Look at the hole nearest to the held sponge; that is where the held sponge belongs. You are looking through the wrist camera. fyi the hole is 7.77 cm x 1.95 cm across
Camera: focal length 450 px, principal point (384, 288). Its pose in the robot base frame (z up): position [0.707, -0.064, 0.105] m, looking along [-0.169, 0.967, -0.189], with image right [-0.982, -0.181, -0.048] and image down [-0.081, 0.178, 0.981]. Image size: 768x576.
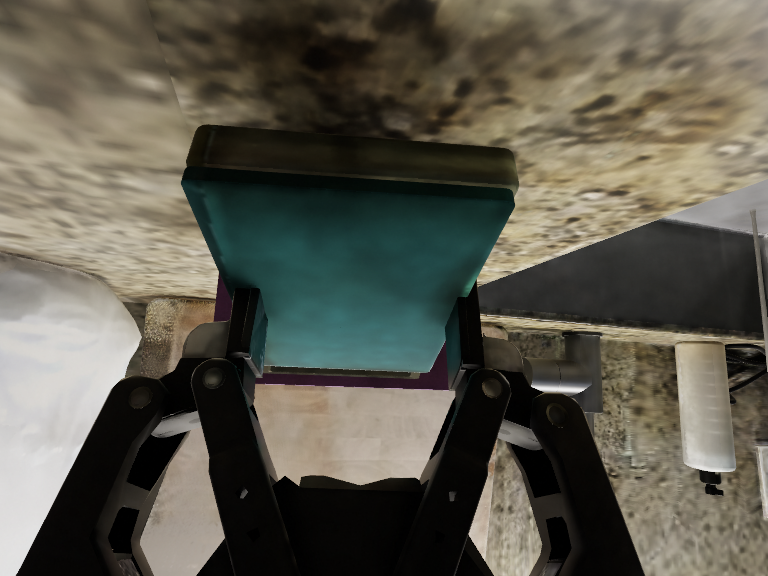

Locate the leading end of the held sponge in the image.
(347, 352)

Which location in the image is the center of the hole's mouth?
(344, 355)

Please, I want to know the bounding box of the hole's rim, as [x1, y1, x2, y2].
[267, 334, 416, 377]

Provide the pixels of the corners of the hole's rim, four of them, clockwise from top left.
(270, 334), (416, 340), (416, 377), (267, 371)

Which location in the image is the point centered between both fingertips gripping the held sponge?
(359, 257)

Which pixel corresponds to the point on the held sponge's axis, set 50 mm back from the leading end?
(350, 299)

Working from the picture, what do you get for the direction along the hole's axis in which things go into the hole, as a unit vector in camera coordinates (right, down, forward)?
[-0.11, 0.18, 0.98]

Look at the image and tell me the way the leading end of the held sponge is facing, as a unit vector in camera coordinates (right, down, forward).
[-0.09, 0.49, 0.87]

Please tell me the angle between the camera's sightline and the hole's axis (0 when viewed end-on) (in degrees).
2°

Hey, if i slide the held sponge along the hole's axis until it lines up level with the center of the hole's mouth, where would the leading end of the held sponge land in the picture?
(345, 355)

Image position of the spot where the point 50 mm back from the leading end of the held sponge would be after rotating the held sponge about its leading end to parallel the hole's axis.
(352, 345)

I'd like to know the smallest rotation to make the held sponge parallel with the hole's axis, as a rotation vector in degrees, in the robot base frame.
[-19, -1, -2]

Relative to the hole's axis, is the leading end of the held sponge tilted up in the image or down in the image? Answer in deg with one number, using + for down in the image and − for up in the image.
19

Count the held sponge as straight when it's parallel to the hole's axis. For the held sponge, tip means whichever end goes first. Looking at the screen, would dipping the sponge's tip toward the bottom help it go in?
No

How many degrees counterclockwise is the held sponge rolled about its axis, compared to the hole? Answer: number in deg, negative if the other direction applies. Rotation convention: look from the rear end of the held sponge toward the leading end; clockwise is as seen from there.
-1

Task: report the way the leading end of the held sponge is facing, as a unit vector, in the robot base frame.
[-0.10, 0.94, 0.32]

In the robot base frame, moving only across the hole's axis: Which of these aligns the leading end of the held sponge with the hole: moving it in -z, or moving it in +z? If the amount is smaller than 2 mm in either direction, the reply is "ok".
ok

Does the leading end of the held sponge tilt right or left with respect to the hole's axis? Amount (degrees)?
right, 1°

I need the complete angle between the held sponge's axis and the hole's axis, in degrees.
19°
